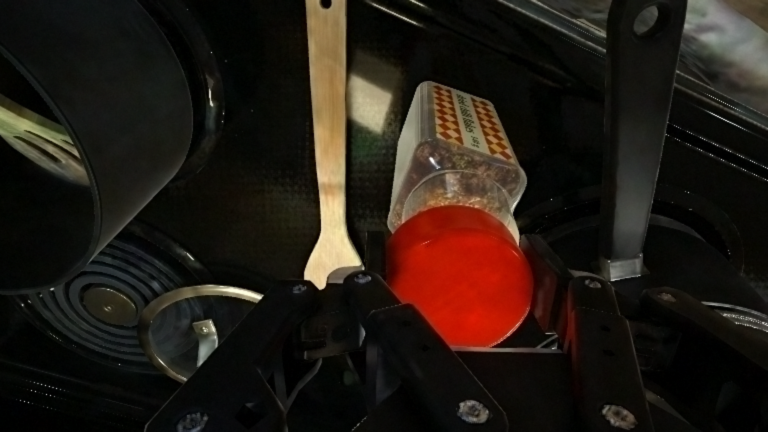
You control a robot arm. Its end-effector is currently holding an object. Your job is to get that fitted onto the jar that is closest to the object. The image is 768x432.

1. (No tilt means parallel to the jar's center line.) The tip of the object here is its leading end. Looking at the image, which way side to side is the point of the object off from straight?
Left
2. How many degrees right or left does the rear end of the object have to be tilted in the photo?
6° left.
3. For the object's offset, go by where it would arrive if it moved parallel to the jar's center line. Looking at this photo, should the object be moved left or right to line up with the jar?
It should be moved right.
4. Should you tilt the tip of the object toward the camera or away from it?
toward
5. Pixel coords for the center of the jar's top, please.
[459, 245]
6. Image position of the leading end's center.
[449, 268]
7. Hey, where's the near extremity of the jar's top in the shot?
[454, 196]
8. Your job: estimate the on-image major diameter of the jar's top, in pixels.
117 px
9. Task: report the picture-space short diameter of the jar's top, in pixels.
91 px
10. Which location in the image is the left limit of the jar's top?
[402, 252]
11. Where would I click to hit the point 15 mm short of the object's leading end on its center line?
[455, 288]
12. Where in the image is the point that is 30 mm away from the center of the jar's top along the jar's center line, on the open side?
[466, 294]
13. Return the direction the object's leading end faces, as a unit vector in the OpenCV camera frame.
[-0.02, -0.40, 0.92]
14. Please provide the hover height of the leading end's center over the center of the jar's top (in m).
0.014 m
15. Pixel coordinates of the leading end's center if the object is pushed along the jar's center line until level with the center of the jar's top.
[447, 247]
